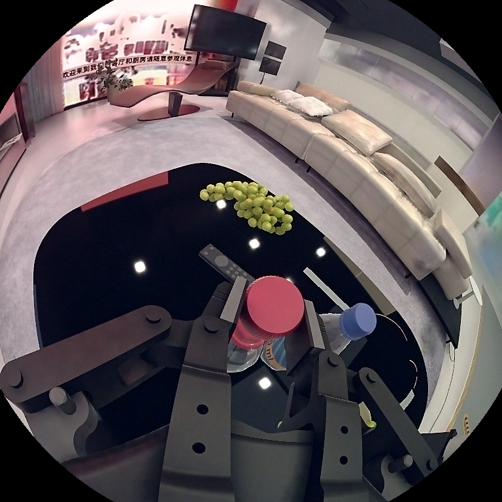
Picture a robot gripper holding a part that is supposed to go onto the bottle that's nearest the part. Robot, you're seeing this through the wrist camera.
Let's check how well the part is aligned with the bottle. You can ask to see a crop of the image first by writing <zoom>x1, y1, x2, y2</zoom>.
<zoom>200, 250, 310, 360</zoom>
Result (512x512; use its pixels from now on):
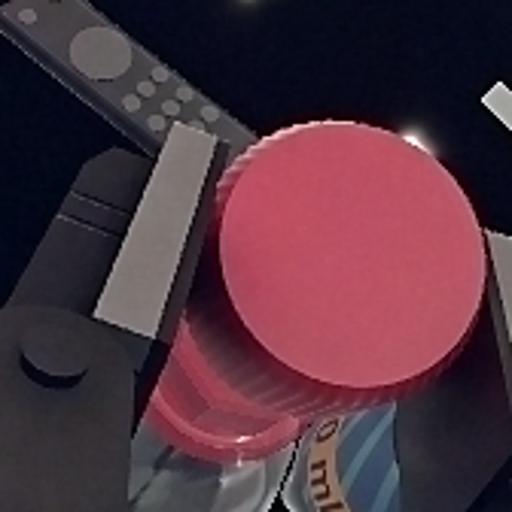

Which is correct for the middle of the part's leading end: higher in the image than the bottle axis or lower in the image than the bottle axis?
Lower

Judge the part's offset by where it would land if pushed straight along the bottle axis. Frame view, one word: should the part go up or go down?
up

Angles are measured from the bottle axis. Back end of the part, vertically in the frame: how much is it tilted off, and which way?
5°, down

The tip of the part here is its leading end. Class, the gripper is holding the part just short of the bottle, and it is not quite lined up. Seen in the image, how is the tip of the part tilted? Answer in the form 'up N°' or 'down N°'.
up 5°

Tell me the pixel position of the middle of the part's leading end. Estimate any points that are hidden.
(314, 287)

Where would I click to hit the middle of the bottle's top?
(257, 335)

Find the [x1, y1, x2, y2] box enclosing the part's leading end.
[179, 164, 439, 419]

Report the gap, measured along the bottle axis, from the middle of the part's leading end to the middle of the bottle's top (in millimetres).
26.3

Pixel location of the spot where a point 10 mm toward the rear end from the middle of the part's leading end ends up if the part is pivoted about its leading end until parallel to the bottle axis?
(345, 257)

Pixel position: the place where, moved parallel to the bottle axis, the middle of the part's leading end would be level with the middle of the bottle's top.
(252, 345)

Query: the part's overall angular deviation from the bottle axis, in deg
6
